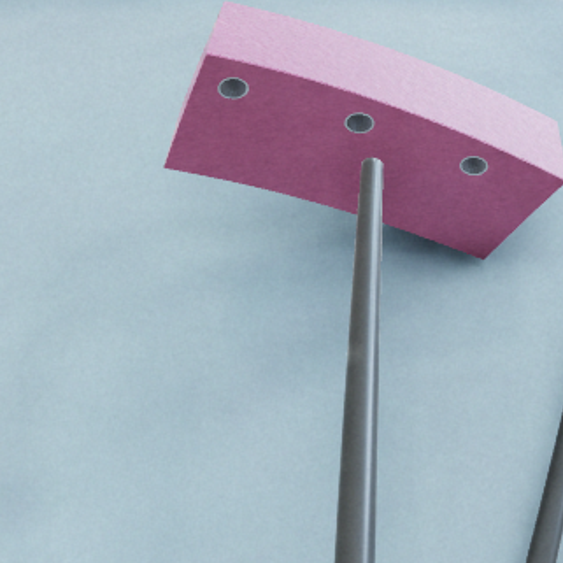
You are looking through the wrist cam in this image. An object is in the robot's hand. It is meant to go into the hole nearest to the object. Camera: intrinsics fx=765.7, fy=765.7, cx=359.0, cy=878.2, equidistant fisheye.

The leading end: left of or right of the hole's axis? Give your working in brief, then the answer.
Leading end at (372, 162), hole at (359, 123)
Gap along the axis ≈ 19.4 mm
Pushed straight in, it lands at (374, 115)
Its miss has a component of 14.3 px right
Scale that way ≈ 4.65 px/mm
Offset = 14.3 / 4.65 = 3.1 mm
Answer: right
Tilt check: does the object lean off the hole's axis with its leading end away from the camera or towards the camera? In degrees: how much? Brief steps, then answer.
If it were straight, the object would be seen about 39° from end-on
It's seen about 34° from end-on
Its rear end leans 39 - 34 = 5° towards the camera, so its leading end points away from the camera
Answer: away, 5 deg
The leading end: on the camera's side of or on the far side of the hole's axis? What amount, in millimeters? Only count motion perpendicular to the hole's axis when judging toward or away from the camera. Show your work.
Leading end at (372, 162), hole at (359, 123)
Gap along the axis ≈ 19.4 mm
Pushed straight in, it lands at (374, 115)
Its miss has a component of 8.7 px towards the camera
Scale that way ≈ 3.2 px/mm
Offset = 8.7 / 3.2 = 2.7 mm
Answer: camera's side, 2.7 mm
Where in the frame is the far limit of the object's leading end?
(371, 170)
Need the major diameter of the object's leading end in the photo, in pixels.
22 px
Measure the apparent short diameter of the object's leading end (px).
15 px
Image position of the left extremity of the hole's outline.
(346, 122)
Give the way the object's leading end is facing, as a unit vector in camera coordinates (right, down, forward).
[0.03, -1.00, 0.03]
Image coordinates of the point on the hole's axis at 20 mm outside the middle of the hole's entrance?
(356, 172)
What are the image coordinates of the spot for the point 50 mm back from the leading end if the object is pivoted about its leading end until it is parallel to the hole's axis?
(364, 331)
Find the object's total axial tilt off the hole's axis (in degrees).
4 deg
